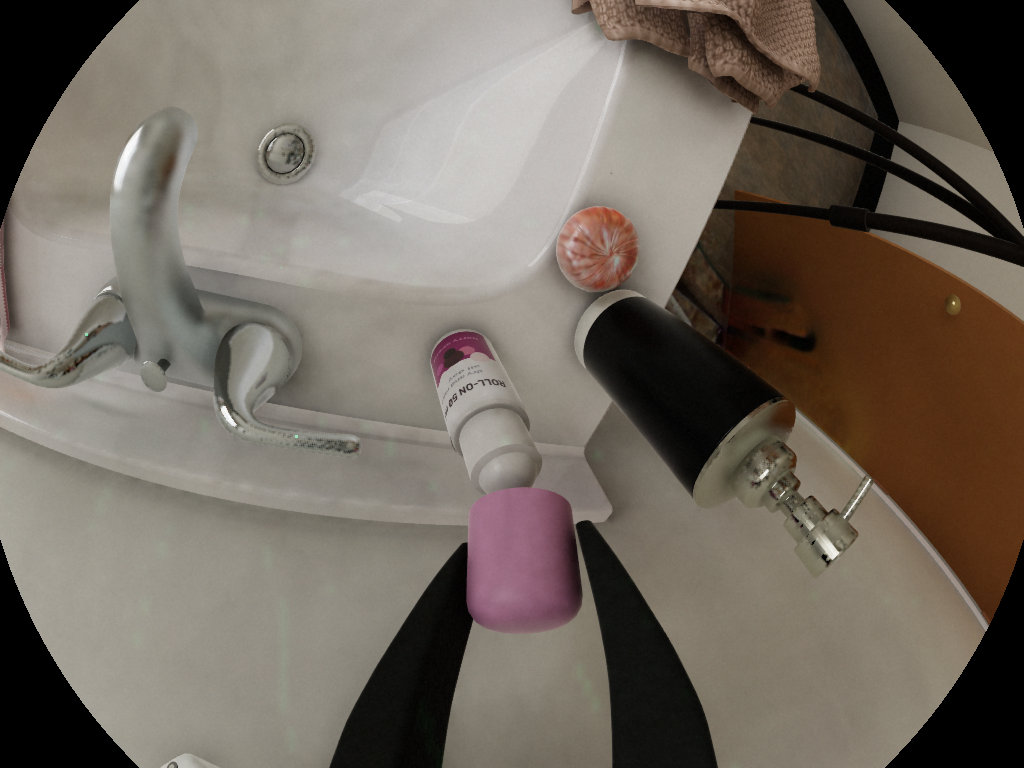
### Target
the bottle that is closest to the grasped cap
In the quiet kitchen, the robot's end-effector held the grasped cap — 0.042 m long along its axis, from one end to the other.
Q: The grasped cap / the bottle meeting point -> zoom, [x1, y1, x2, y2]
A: [430, 440, 600, 610]
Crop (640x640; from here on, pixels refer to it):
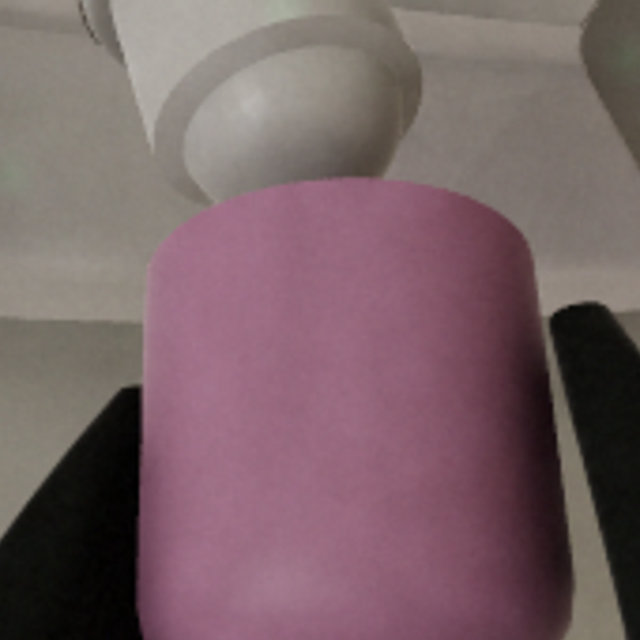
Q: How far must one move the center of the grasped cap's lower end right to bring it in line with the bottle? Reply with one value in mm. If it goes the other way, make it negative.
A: 1.6
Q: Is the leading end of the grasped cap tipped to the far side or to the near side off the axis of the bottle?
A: near side
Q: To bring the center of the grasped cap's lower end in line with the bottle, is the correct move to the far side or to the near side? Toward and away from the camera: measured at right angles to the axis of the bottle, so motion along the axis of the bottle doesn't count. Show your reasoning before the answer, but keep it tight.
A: Leading end at [340, 283], bottle at [322, 198]
Gap along the axis ≈ 12.5 mm
Pushed straight on, it lands at [301, 188]
Its miss has a component of 16.9 px to the near side
Scale that way ≈ 5.86 px/mm
Offset = 16.9 / 5.86 = 2.9 mm
Answer: far side
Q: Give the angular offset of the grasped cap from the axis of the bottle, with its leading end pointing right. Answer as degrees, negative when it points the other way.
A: 16
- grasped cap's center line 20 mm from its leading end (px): [350, 475]
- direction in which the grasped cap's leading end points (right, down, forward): [-0.03, -0.64, 0.77]
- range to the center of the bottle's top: 14.4 cm
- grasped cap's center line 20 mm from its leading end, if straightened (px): [412, 457]
